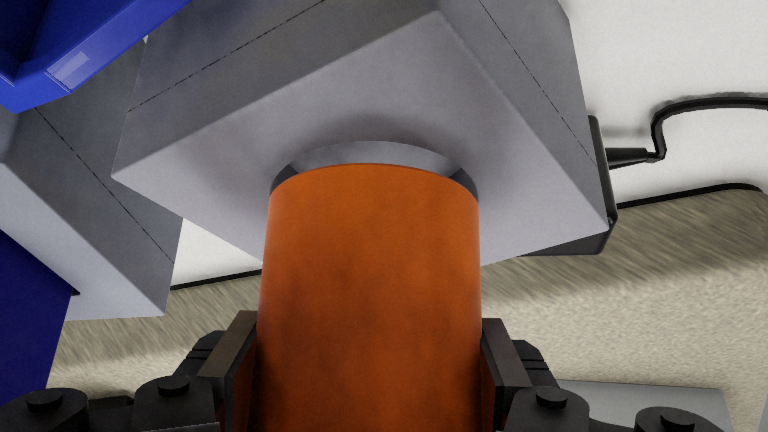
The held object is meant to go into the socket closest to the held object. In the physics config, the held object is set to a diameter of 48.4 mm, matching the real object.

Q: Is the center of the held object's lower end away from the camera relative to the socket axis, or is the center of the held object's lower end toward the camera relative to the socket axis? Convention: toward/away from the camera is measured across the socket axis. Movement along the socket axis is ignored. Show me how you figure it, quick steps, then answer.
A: Leading end at [374, 208], socket at [374, 205]
Gap along the axis ≈ 8.2 mm
Pushed straight in, it lands at [374, 179]
Its miss has a component of 26.0 px toward the camera
Scale that way ≈ 2.23 px/mm
Offset = 26.0 / 2.23 = 11.7 mm
Final answer: toward

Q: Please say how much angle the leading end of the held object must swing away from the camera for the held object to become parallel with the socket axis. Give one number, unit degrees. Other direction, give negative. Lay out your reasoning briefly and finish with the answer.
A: Leading end at [374, 208]
30 mm back along its center line: [369, 336]
If it were straight, that would be at [371, 329]
The difference has a component of 8.3 px away from the camera
At about 1.74 px/mm, that's 8.3 / 1.74 = 4.8 mm
Its back end leans asin(4.8 / 30) = 9° that way, so its leading end points toward the camera
Final answer: 9

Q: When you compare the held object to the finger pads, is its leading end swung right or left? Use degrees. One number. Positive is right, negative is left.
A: 0

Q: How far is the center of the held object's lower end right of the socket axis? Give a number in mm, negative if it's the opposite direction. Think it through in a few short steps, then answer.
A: Leading end at [374, 208], socket at [374, 205]
Gap along the axis ≈ 8.2 mm
Pushed straight in, it lands at [374, 179]
Its miss has a component of 0.1 px right
Scale that way ≈ 4.05 px/mm
Offset = 0.1 / 4.05 = 0.0 mm
Final answer: 0.0
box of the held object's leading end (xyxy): [269, 161, 478, 243]
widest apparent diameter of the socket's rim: 208 px
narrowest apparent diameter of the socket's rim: 112 px
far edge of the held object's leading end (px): [373, 243]
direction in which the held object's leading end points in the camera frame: [0.03, -0.93, 0.38]
